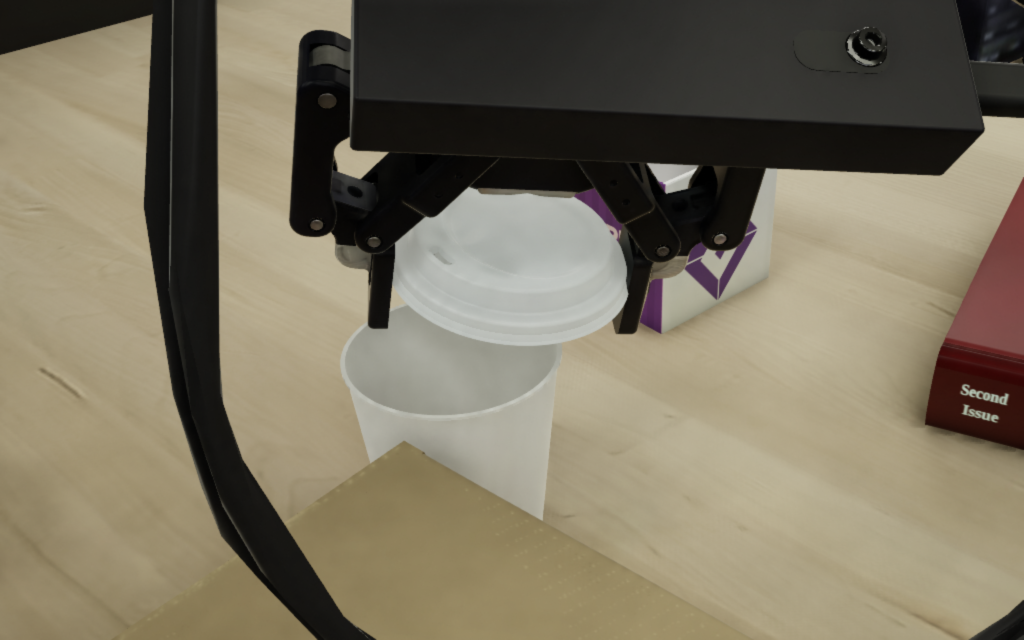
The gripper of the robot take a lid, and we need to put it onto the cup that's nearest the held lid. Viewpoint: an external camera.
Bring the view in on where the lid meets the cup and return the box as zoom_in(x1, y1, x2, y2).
zoom_in(280, 60, 800, 580)
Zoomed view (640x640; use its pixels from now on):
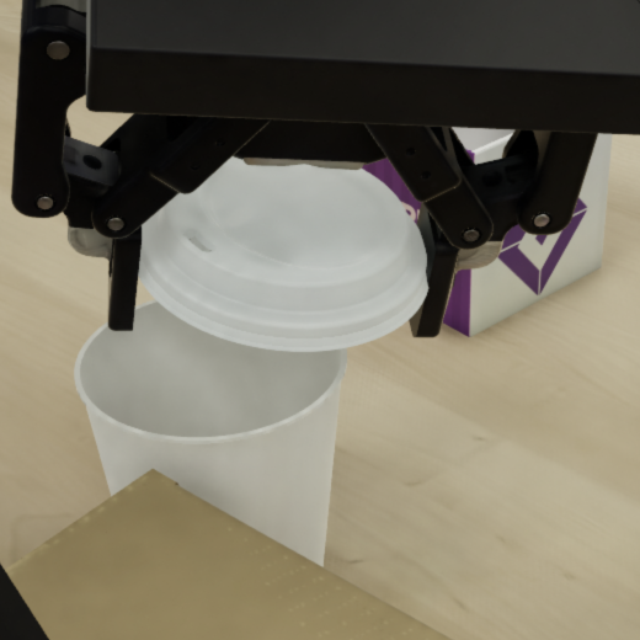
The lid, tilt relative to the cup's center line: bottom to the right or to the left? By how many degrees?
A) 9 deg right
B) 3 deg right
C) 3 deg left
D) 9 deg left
D
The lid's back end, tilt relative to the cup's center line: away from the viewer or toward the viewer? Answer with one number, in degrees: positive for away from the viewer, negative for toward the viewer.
-6
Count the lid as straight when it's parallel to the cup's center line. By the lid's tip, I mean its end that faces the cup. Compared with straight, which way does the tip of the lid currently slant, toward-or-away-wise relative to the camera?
Away from the camera
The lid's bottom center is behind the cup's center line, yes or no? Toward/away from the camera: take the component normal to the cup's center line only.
Yes
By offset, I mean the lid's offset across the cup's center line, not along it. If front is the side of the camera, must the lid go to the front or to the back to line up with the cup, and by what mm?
To the front, 12 mm.
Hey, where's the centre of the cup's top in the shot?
(210, 358)
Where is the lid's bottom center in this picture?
(281, 256)
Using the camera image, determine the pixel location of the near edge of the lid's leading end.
(289, 351)
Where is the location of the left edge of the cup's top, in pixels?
(73, 368)
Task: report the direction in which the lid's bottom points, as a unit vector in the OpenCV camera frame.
[-0.11, 0.78, 0.61]
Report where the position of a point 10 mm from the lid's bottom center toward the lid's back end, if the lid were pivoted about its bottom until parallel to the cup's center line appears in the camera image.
(280, 224)
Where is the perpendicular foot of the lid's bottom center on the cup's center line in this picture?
(204, 283)
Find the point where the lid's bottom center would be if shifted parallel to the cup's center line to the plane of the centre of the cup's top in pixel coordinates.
(285, 330)
